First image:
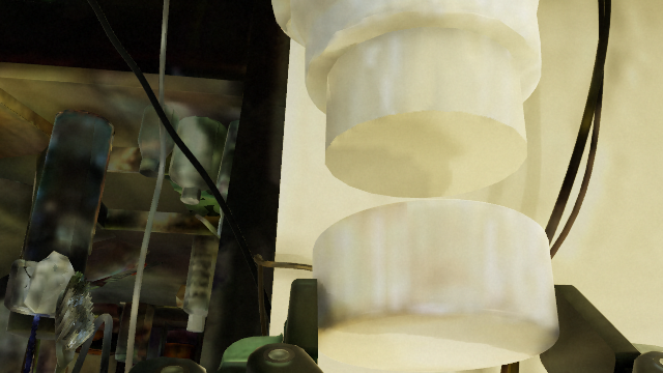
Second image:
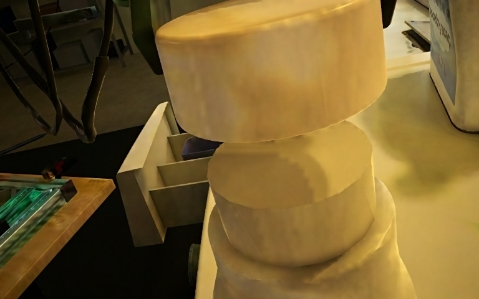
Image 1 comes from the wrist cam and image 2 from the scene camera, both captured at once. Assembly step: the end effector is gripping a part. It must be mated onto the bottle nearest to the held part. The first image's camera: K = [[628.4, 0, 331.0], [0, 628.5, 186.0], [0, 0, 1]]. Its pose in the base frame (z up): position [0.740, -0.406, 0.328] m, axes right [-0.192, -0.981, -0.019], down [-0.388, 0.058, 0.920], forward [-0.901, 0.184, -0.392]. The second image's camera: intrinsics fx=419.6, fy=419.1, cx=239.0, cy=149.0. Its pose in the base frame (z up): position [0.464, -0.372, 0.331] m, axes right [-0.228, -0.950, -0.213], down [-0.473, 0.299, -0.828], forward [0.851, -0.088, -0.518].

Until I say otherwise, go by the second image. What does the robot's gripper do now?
Swing the part's tail end 5° nearer to the camera, pivoting on its leading end. Move the part 1 mm to the left and 5 mm further from the camera. Then push it straight on.
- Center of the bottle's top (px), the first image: (424, 160)
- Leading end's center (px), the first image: (427, 248)
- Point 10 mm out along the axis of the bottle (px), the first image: (425, 194)
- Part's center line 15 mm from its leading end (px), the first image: (430, 302)
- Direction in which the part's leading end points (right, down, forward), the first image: [0.01, -0.88, 0.47]
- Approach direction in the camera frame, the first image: [0.02, -0.92, 0.39]
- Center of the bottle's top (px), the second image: (286, 154)
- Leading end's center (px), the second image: (278, 96)
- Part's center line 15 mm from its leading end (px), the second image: (269, 47)
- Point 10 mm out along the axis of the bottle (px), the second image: (281, 128)
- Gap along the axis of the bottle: 24 mm
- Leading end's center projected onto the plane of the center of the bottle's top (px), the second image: (290, 161)
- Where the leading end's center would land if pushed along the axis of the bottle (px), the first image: (423, 168)

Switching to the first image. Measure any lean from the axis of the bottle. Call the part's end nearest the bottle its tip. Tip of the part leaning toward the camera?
No

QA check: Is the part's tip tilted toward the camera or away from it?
The tip is tilted 5° away from the camera.

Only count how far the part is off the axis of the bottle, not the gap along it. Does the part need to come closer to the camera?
Yes.

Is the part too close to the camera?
No.
